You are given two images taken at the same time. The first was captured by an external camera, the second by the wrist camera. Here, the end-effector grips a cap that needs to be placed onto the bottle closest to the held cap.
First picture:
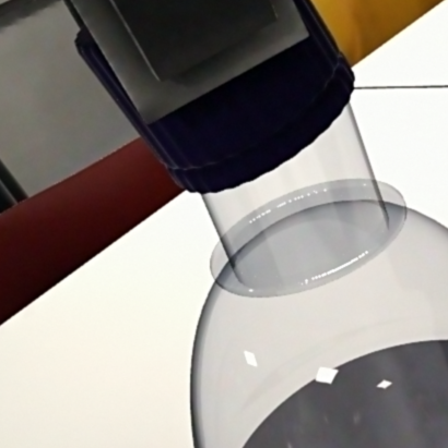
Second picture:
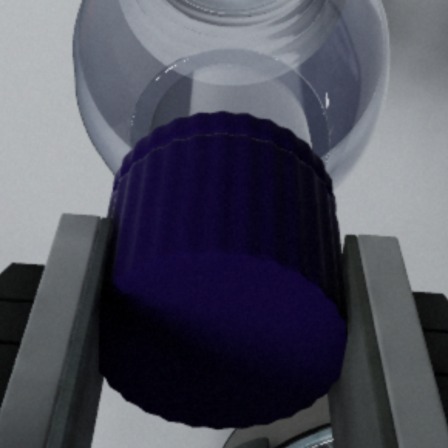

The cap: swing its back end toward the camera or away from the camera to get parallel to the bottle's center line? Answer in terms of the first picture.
away

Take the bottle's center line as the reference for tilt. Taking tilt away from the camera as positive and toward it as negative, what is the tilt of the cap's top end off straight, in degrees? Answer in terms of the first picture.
-3°
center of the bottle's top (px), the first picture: [306, 229]
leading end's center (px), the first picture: [267, 127]
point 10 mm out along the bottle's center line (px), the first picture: [284, 172]
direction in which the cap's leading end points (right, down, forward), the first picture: [0.46, 0.75, 0.48]
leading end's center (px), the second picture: [222, 198]
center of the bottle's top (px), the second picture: [228, 144]
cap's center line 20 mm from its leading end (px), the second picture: [218, 314]
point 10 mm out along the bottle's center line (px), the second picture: [228, 174]
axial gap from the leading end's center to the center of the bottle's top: 17 mm
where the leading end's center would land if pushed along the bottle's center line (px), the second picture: [224, 143]
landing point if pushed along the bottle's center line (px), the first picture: [305, 227]
